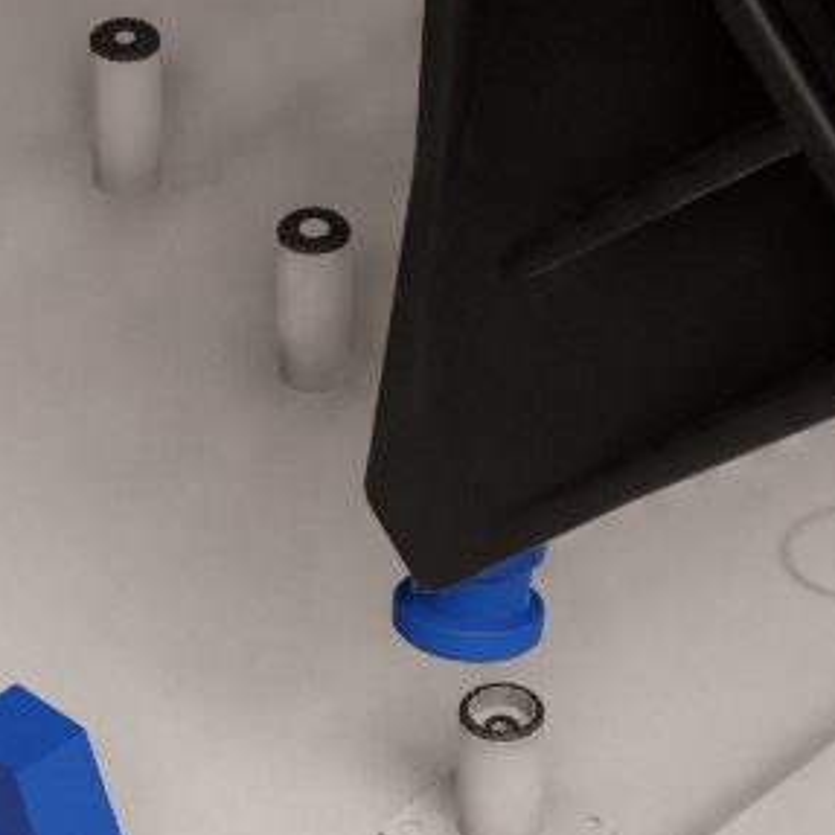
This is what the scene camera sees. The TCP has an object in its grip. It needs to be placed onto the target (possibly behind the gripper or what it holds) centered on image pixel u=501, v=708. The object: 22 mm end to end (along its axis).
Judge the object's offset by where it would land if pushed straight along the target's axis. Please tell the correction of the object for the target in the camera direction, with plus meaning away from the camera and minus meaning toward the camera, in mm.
+4.0 mm
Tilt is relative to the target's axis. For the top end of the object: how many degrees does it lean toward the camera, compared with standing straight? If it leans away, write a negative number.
-13°
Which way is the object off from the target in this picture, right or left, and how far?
Left, 3.5 mm
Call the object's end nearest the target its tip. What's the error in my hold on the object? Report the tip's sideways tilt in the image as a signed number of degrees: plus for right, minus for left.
-5°
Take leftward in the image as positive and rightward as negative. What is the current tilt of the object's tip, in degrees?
5°
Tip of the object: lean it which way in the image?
Right
